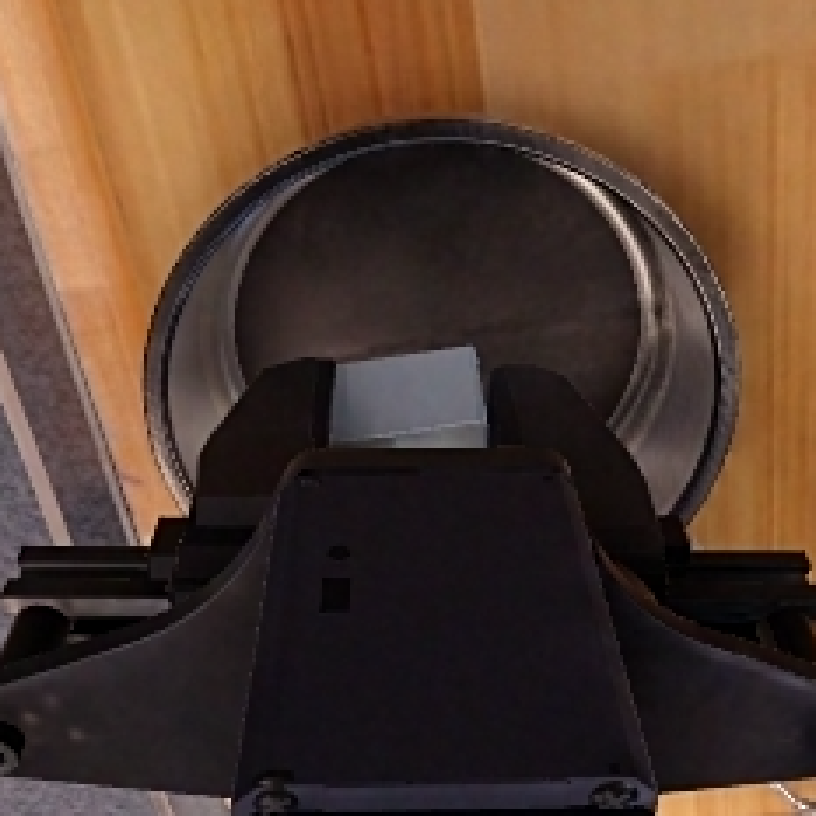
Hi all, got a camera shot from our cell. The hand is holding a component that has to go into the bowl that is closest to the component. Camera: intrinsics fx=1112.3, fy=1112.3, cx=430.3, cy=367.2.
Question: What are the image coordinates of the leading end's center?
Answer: (411, 420)
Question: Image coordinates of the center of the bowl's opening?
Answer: (441, 413)
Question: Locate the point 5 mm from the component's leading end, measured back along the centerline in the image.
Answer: (411, 437)
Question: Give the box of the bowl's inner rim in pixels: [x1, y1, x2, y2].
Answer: [164, 146, 717, 626]
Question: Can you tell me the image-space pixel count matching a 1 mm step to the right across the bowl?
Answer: 6.3
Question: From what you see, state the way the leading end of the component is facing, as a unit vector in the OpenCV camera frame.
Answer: [-0.03, -0.48, 0.88]
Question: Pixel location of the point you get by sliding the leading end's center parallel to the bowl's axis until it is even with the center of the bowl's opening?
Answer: (411, 416)
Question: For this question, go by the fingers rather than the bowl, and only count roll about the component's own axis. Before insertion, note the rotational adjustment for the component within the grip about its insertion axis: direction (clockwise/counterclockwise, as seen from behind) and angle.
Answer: Clockwise, 11°
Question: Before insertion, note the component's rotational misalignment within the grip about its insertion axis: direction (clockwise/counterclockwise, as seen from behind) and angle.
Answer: Counterclockwise, 11°
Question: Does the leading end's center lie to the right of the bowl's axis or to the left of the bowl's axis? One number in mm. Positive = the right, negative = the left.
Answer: -5
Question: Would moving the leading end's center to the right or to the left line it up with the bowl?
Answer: right
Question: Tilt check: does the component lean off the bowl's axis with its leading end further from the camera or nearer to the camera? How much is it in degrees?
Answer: 1° nearer
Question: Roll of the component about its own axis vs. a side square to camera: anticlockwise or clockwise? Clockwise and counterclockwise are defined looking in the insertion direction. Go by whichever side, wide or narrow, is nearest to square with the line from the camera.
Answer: anticlockwise
